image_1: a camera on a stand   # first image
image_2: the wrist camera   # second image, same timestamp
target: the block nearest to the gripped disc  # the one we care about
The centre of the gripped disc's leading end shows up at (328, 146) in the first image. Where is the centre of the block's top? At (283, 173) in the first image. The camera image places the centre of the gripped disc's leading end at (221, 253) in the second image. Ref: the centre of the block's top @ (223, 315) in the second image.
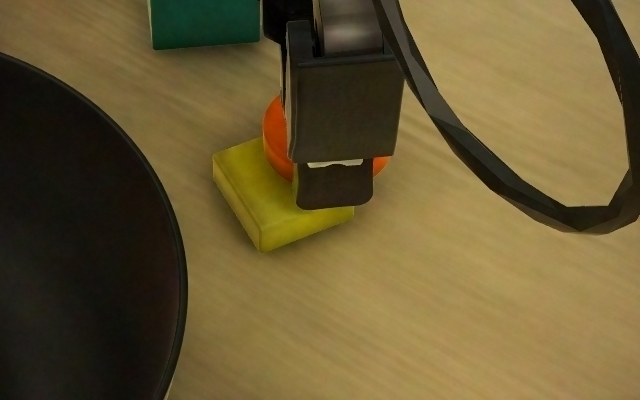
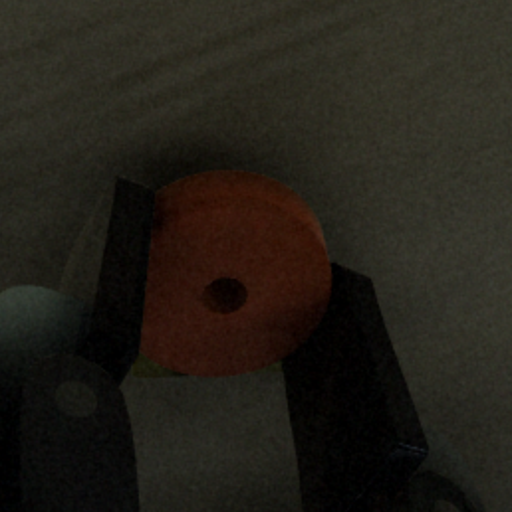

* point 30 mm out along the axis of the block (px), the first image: (285, 100)
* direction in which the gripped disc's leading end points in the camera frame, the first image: [0.01, 0.68, 0.73]
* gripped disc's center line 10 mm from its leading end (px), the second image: (224, 296)
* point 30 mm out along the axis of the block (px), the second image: (245, 469)
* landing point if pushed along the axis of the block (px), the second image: (221, 248)
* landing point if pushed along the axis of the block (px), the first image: (328, 149)
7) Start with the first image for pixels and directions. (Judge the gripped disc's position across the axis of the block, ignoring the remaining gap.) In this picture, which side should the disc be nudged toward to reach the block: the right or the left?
It should be nudged toward the left.
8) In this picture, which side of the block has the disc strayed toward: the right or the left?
It has strayed toward the right.
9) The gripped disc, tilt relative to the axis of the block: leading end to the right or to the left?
right
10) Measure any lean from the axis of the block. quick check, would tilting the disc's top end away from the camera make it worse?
yes
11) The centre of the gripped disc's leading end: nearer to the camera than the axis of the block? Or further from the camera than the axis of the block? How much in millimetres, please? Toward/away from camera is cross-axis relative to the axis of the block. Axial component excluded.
9.5 mm further
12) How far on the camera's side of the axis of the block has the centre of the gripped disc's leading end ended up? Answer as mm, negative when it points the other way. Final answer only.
-9.5
